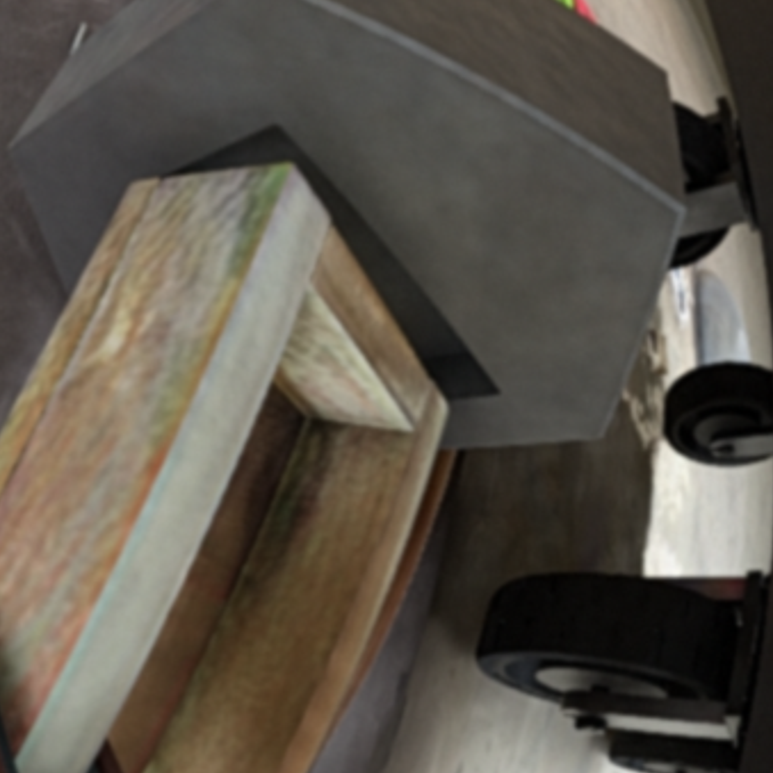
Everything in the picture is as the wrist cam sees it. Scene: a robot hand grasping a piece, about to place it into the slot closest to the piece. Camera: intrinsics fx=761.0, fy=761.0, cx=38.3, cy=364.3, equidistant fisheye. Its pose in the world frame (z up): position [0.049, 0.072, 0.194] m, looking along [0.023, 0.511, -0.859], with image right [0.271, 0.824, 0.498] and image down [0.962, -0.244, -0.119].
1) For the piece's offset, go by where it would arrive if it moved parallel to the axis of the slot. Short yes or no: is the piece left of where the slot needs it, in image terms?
Yes
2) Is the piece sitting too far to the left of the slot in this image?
Yes
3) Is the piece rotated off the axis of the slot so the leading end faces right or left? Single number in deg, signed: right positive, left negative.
2
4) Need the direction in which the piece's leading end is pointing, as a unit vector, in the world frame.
[-0.70, 0.71, 0.11]
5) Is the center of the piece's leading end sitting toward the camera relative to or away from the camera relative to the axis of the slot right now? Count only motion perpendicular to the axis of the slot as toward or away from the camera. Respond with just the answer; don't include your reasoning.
Toward
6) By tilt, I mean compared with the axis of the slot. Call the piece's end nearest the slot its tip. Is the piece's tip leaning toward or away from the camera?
It's leaning toward the camera.
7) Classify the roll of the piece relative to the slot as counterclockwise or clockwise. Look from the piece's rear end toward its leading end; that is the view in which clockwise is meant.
Clockwise
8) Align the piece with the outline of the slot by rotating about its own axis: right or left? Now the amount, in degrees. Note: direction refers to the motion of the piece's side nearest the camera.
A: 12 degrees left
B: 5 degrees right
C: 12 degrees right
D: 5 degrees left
A
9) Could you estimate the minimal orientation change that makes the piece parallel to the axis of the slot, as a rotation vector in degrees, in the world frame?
[-5, -4, -2]
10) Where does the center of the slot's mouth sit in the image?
(333, 295)
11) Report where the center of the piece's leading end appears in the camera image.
(312, 304)
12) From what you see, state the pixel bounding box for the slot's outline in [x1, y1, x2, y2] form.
[132, 121, 502, 409]
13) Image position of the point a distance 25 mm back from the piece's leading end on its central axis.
(270, 412)
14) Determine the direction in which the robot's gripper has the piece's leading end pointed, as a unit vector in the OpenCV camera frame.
[0.45, -0.86, 0.25]
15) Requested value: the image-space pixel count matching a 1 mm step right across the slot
4.6
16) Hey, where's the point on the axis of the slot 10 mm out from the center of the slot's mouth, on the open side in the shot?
(321, 333)
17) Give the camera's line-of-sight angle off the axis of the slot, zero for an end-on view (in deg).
55
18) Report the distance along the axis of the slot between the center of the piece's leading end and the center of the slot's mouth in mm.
7.2 mm
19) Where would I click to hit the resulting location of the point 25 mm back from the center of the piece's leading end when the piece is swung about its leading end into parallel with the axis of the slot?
(277, 409)
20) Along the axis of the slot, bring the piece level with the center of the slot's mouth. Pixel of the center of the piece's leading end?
(321, 277)
